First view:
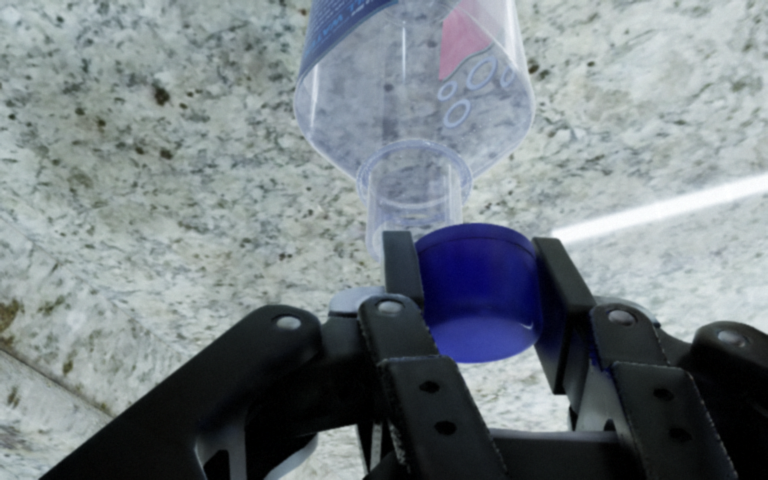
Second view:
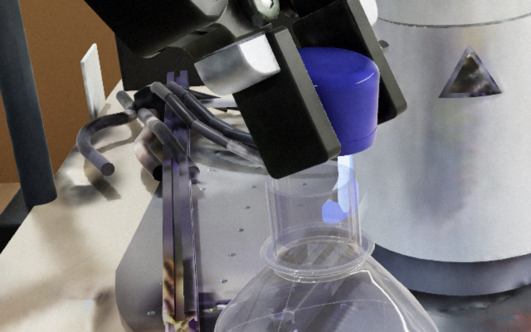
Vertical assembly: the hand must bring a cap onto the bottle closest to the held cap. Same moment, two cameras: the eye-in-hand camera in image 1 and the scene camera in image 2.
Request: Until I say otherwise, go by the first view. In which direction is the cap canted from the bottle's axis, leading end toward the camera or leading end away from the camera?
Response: Toward
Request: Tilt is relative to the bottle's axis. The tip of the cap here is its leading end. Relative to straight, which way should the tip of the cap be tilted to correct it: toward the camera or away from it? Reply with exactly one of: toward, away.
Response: away
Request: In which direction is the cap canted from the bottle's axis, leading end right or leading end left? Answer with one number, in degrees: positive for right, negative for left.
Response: -1
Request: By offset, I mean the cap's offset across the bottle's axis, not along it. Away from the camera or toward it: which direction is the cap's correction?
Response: Away from the camera.
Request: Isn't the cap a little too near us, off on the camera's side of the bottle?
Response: Yes
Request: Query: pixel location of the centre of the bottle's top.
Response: (414, 242)
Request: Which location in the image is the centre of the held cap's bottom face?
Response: (469, 258)
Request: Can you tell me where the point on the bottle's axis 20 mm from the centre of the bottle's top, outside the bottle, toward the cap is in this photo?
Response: (414, 307)
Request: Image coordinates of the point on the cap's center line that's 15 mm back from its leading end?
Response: (474, 313)
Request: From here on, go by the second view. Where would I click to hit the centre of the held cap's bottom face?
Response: (320, 135)
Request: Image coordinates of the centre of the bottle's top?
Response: (310, 179)
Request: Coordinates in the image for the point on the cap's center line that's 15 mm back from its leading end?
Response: (323, 85)
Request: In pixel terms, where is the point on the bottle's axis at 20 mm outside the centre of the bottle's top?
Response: (304, 110)
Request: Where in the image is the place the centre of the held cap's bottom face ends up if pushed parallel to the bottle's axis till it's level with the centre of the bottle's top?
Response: (323, 160)
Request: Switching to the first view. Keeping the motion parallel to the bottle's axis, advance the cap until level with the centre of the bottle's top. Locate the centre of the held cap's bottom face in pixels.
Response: (468, 234)
